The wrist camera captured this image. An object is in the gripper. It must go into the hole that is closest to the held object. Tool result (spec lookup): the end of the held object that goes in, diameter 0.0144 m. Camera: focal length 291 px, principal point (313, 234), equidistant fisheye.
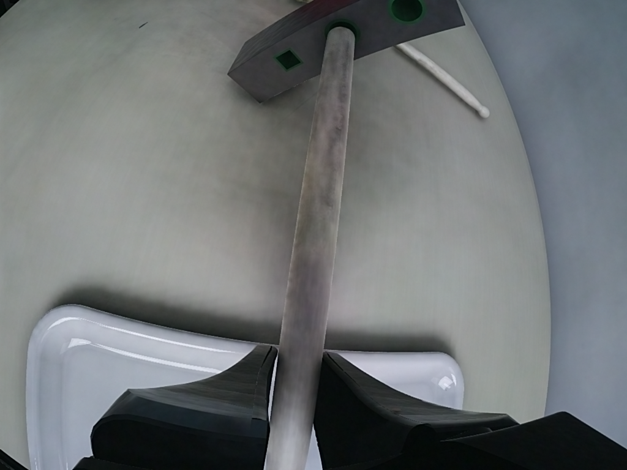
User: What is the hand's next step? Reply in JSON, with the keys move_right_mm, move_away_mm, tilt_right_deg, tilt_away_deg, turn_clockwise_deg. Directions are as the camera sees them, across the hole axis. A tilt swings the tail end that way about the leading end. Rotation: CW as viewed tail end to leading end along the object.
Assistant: {"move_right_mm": 0.4, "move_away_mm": -0.3, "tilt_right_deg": -1, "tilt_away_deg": -6, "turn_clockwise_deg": 0}
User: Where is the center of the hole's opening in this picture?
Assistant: (342, 33)
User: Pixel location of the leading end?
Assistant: (341, 35)
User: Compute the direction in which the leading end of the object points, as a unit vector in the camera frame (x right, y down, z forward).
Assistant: [0.13, -0.96, 0.26]
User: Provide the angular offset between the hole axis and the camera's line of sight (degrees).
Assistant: 29
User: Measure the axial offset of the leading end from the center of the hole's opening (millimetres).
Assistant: 1.5
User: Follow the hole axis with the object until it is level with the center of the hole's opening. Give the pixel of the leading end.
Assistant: (341, 34)
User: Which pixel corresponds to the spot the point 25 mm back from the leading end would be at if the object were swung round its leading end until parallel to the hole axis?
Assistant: (337, 59)
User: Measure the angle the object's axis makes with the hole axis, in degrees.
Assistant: 6
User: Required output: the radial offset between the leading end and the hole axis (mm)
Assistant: 0.5
